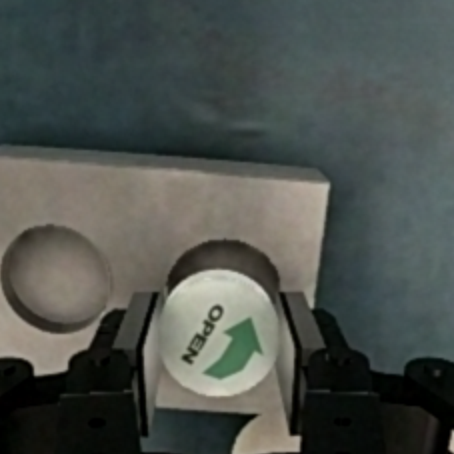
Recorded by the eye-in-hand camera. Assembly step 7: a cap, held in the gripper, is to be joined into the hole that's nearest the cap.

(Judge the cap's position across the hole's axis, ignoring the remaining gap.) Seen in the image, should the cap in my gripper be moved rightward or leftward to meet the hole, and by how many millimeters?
Rightward, 1.7 mm

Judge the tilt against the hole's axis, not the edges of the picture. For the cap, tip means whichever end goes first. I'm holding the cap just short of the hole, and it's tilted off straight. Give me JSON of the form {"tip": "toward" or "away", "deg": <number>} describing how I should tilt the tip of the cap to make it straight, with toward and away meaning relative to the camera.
{"tip": "toward", "deg": 13}

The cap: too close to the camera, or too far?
Too far
